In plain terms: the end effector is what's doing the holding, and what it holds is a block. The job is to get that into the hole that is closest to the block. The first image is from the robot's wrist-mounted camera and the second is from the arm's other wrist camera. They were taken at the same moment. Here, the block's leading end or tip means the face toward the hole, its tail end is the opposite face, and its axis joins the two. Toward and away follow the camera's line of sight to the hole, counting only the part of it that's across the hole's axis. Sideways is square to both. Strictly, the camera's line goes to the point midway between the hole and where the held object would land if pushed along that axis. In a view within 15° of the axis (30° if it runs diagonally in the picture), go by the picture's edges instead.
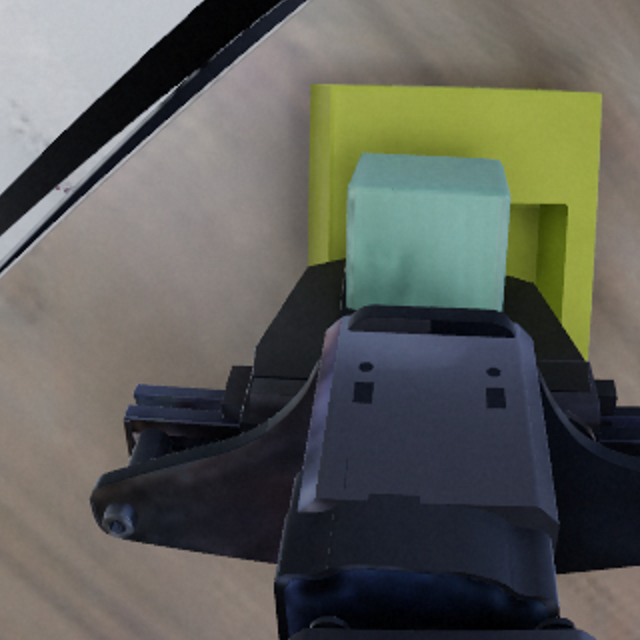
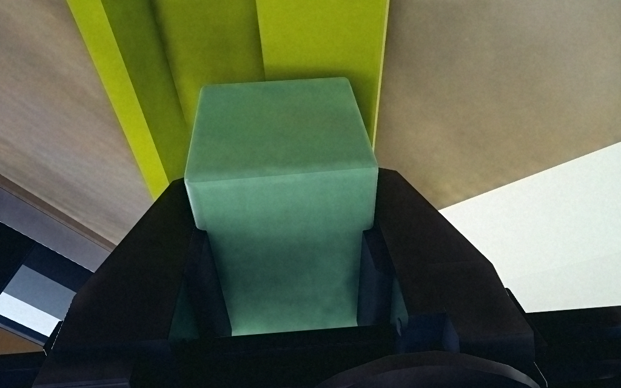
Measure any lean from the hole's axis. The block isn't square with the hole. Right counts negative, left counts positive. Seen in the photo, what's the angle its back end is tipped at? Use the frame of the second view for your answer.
-11°
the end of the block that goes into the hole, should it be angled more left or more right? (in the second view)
right
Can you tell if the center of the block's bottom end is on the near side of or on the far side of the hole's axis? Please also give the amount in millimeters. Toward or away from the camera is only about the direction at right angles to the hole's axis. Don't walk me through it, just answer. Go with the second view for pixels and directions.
far side, 4.6 mm
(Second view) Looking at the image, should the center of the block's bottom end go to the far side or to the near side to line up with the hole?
near side
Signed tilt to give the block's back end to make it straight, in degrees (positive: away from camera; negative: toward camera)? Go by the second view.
+13°
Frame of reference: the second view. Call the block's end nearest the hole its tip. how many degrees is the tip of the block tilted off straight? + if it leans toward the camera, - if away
-13°
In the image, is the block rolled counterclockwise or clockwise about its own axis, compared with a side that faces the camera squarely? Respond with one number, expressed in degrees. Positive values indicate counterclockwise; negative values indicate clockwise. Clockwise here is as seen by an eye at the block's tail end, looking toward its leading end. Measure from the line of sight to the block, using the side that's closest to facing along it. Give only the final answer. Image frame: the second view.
1
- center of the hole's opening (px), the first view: [496, 342]
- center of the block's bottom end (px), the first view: [425, 296]
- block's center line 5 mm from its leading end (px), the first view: [425, 304]
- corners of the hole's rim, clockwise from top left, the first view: [434, 203], [568, 202], [553, 464], [426, 476]
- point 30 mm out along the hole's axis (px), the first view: [544, 380]
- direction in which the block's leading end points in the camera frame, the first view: [-0.01, -0.29, 0.96]
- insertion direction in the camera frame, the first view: [-0.28, -0.17, 0.95]
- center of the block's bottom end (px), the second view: [284, 199]
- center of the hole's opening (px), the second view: [206, 120]
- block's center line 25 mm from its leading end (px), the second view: [289, 283]
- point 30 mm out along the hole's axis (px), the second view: [153, 217]
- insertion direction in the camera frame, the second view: [0.18, -0.73, 0.66]
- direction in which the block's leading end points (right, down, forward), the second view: [-0.08, -0.65, 0.76]
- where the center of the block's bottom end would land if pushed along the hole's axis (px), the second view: [293, 170]
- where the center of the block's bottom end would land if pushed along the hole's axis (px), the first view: [413, 287]
